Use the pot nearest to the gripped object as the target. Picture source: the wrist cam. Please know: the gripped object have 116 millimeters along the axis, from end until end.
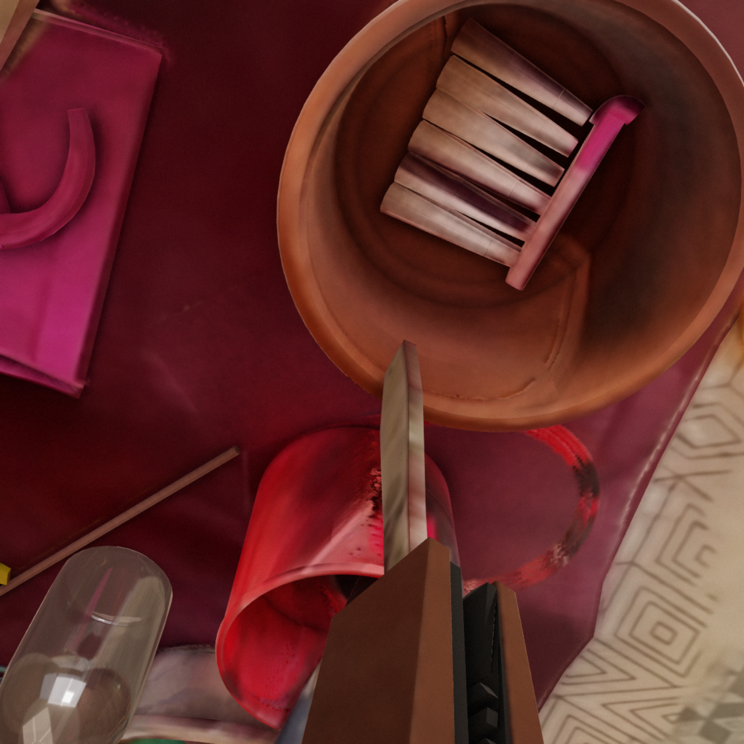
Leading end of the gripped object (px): x=399, y=358
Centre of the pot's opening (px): x=515, y=234
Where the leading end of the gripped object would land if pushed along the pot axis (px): x=399, y=352
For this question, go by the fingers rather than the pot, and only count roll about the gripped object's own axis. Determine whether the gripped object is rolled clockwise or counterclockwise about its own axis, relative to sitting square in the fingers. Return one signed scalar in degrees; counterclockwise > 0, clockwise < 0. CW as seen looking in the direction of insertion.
13
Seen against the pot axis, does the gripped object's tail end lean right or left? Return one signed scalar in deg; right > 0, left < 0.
-1
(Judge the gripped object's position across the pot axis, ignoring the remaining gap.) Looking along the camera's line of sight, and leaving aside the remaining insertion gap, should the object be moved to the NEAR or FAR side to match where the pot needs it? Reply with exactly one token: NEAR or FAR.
NEAR
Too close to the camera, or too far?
Too far.
